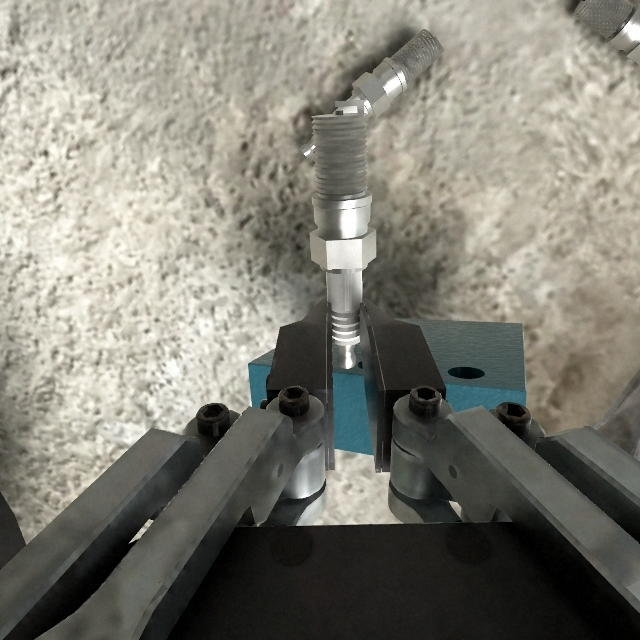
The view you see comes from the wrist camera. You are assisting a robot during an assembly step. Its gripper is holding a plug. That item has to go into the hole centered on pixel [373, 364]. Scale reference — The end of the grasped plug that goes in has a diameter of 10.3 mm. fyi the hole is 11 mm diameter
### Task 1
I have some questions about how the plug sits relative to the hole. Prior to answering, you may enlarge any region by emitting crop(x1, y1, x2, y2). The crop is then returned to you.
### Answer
crop(260, 240, 430, 410)
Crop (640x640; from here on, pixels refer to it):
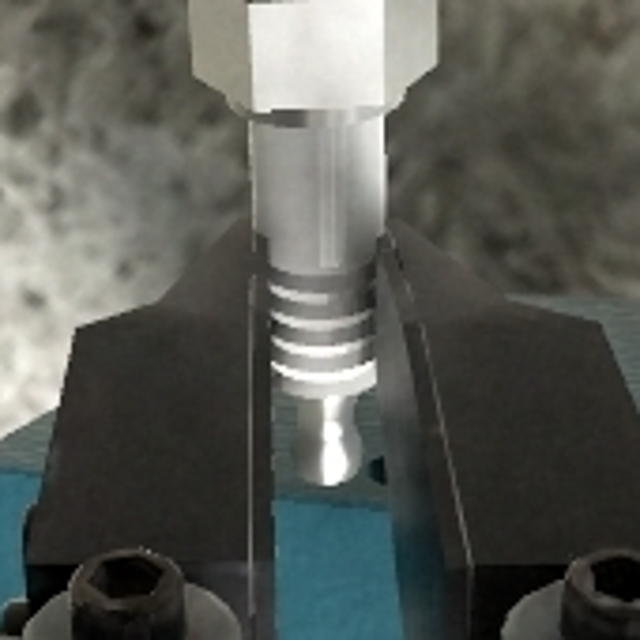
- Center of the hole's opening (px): [425, 468]
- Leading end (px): [326, 465]
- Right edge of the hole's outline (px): [487, 467]
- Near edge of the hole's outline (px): [428, 489]
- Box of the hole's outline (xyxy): [364, 449, 487, 489]
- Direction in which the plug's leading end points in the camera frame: [0.06, 0.88, 0.47]
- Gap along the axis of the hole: 3.2 mm
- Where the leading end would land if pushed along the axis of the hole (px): [328, 500]

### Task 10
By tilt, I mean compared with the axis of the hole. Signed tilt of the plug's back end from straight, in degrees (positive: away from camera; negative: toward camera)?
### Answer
-15.3°

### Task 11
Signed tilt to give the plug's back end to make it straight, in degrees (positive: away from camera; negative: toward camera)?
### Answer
+15.3°

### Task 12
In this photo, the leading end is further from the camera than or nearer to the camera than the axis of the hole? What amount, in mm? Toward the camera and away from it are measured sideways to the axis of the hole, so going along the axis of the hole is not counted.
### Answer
Nearer, 7.8 mm

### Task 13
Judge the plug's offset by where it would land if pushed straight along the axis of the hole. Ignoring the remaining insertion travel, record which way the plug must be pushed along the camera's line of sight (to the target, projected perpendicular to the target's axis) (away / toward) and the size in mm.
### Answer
Away, 7.8 mm
